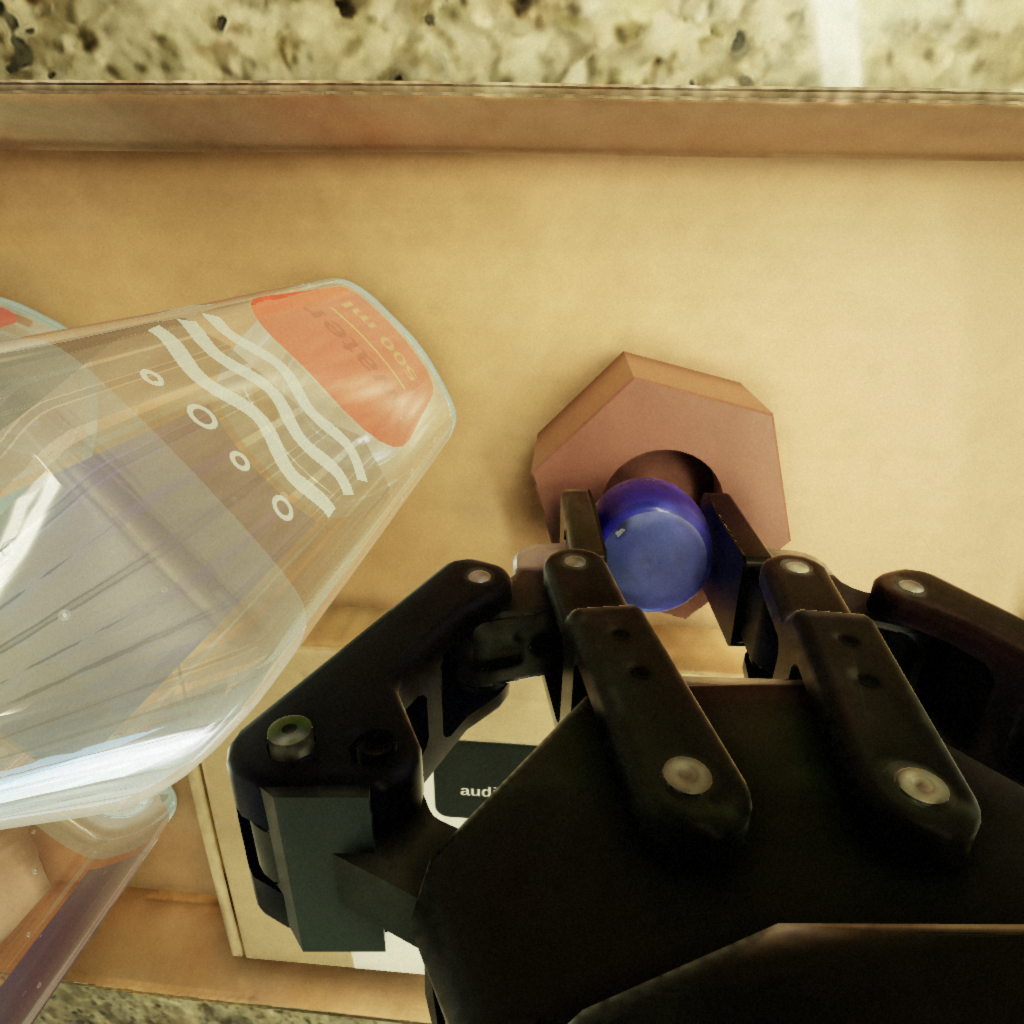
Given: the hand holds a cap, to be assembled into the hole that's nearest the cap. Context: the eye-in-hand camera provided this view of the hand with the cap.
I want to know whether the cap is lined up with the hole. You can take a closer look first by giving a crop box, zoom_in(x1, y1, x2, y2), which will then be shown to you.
zoom_in(500, 340, 790, 630)
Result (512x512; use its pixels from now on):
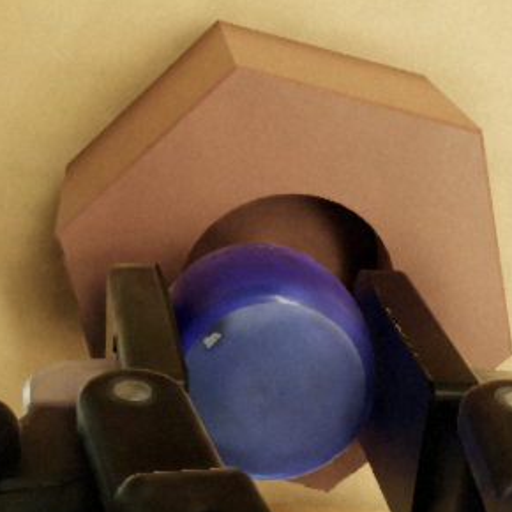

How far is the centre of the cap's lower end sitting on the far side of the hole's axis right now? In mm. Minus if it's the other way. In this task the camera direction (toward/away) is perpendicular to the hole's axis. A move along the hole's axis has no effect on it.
4.2

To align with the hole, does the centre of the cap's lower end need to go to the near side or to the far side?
Near side

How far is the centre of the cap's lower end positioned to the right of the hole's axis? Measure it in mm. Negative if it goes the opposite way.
-6.2

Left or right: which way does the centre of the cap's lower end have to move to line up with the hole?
Right

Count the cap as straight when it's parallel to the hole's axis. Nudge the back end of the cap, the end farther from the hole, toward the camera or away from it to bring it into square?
Away from it

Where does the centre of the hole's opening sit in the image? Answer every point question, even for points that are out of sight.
[285, 295]

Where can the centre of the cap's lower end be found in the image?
[252, 335]

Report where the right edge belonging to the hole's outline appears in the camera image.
[393, 267]

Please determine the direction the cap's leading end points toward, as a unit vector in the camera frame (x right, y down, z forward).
[0.08, -0.31, 0.95]

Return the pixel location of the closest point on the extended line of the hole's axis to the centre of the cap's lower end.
[286, 300]

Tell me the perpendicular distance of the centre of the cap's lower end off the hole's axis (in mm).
7.4 mm
